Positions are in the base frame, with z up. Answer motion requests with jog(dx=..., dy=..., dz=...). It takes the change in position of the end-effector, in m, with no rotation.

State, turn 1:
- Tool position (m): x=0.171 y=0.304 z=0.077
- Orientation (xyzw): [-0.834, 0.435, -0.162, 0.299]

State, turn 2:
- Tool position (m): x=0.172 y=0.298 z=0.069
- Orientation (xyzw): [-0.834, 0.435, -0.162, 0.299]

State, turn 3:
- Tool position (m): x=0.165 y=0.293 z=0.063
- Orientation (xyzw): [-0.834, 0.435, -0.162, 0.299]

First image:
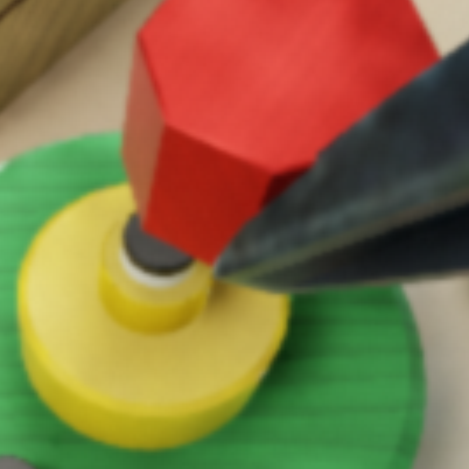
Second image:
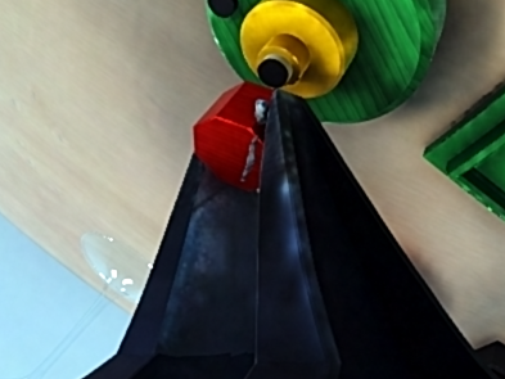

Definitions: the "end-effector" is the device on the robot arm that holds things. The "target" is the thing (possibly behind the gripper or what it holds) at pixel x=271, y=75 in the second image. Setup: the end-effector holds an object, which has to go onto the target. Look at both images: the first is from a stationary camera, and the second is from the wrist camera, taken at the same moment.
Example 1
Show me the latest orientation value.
[-0.834, 0.435, -0.162, 0.299]

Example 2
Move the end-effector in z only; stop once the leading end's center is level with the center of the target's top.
jog(dx=0.000, dy=0.000, dz=-0.010)
